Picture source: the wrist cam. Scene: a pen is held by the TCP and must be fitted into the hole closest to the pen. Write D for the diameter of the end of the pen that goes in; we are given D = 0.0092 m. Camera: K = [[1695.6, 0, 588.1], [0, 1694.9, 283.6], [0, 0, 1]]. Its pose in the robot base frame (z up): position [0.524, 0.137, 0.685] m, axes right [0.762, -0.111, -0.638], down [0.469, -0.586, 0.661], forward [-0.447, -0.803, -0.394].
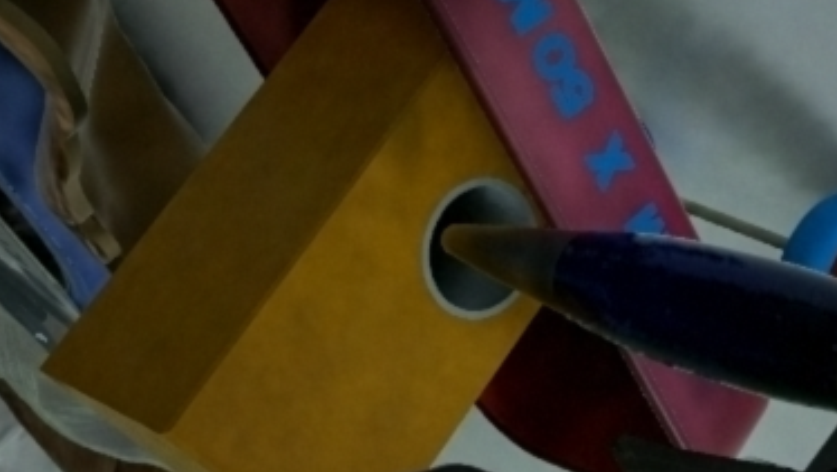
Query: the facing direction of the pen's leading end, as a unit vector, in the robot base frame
[-0.95, -0.32, 0.08]

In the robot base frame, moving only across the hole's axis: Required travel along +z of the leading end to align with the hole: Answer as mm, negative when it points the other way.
-5

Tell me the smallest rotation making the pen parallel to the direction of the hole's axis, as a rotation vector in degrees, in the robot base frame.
[2, -4, 7]

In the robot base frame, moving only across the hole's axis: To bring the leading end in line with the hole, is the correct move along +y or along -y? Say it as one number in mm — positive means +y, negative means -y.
-7

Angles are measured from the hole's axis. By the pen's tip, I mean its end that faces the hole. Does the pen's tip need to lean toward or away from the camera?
It needs to lean away from the camera.

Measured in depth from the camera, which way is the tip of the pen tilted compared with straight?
Toward the camera

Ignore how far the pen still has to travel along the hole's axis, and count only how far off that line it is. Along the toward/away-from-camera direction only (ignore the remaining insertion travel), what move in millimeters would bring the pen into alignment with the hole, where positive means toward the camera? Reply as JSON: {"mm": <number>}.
{"mm": -9}

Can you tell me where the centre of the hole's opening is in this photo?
(481, 248)

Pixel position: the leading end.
(448, 237)

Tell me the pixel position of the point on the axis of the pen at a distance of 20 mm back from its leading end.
(594, 278)

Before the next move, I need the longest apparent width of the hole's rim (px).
127

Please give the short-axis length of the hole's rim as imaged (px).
100

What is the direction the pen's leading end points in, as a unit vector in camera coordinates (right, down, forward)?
[-0.73, -0.21, 0.65]

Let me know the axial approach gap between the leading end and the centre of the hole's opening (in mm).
6

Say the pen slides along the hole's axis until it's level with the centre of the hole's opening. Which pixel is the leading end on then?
(415, 228)
